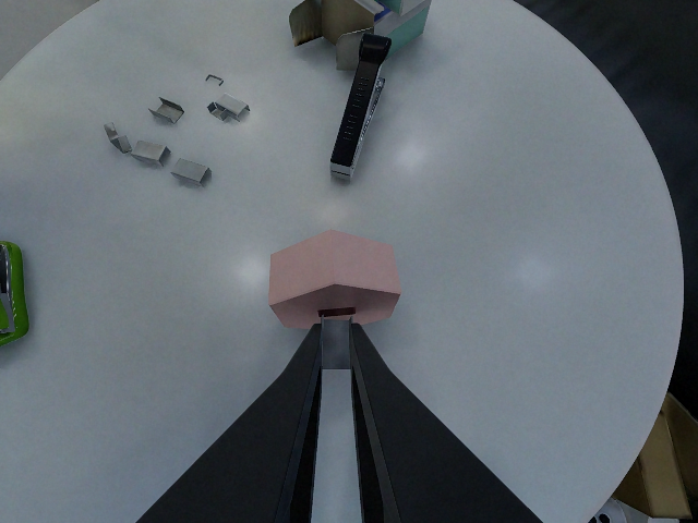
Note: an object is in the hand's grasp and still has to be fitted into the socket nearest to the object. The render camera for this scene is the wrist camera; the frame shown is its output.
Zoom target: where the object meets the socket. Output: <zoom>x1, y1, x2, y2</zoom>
<zoom>300, 270, 410, 380</zoom>
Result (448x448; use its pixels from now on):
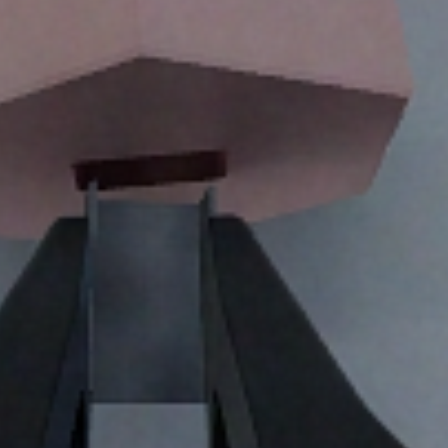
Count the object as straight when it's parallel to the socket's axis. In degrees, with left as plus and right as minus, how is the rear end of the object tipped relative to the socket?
+4°
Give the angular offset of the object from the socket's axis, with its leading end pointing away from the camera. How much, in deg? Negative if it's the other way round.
+1
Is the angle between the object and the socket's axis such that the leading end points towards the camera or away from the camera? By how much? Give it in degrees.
1° away
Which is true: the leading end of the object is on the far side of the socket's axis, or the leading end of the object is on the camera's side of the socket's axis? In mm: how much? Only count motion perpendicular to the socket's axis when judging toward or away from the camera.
0.3 mm to the camera's side
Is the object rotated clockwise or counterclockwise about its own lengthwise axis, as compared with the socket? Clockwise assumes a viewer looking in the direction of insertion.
clockwise
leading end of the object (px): [148, 193]
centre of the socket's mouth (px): [151, 171]
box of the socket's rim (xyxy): [70, 148, 229, 192]
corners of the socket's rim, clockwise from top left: [70, 162], [229, 148], [226, 179], [78, 192]
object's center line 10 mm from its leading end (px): [149, 294]
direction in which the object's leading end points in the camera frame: [-0.03, -0.86, 0.51]
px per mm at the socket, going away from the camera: 3.3
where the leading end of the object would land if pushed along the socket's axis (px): [146, 170]
